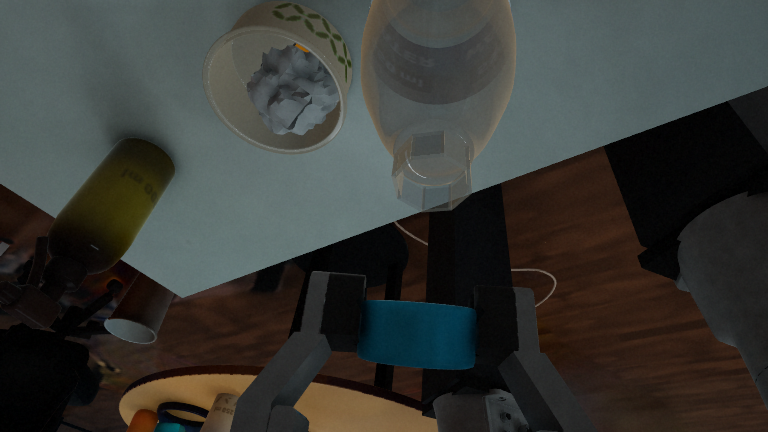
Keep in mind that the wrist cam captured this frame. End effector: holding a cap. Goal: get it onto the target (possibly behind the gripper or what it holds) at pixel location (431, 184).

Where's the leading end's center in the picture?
[418, 304]
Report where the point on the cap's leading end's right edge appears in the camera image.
[476, 309]
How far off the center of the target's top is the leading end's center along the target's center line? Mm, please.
37.0 mm
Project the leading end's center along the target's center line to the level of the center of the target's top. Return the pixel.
[423, 207]
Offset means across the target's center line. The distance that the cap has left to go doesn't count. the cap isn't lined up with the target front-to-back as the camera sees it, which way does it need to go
forward, toward the camera
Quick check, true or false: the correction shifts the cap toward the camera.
True
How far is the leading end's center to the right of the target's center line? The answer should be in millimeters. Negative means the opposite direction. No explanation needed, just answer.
-2.2
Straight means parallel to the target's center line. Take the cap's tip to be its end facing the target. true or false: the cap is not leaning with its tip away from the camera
true
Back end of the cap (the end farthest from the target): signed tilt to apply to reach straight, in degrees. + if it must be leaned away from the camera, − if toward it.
-29°
